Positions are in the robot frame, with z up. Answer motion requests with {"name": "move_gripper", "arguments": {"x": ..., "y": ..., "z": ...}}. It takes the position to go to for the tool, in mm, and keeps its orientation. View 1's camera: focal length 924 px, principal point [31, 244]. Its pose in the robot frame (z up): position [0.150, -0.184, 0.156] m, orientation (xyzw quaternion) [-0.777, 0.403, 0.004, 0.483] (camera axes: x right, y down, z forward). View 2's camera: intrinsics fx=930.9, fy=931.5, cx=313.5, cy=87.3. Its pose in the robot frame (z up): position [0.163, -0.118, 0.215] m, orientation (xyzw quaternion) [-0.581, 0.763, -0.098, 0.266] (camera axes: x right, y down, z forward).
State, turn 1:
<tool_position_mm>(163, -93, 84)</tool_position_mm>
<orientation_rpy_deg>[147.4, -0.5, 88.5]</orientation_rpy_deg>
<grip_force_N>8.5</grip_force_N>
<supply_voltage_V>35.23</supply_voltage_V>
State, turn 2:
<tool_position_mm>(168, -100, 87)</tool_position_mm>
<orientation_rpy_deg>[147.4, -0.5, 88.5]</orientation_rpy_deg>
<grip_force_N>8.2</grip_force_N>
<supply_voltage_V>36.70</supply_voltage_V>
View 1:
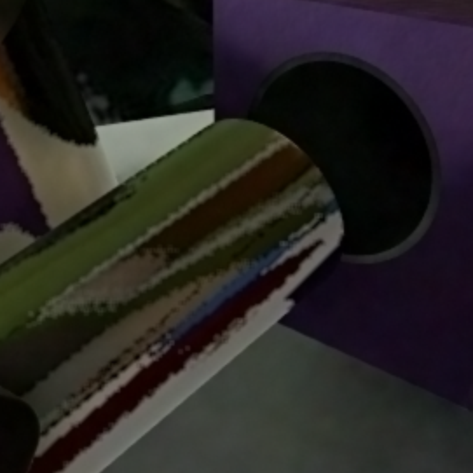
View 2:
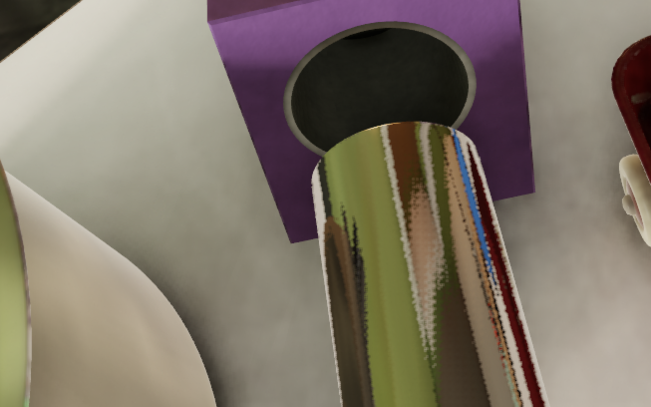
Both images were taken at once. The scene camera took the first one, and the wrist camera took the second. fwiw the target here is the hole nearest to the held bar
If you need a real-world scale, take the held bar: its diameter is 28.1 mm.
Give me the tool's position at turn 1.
(163, -93, 84)

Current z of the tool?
87 mm

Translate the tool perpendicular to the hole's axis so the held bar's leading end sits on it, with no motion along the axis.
{"name": "move_gripper", "arguments": {"x": 168, "y": -100, "z": 87}}
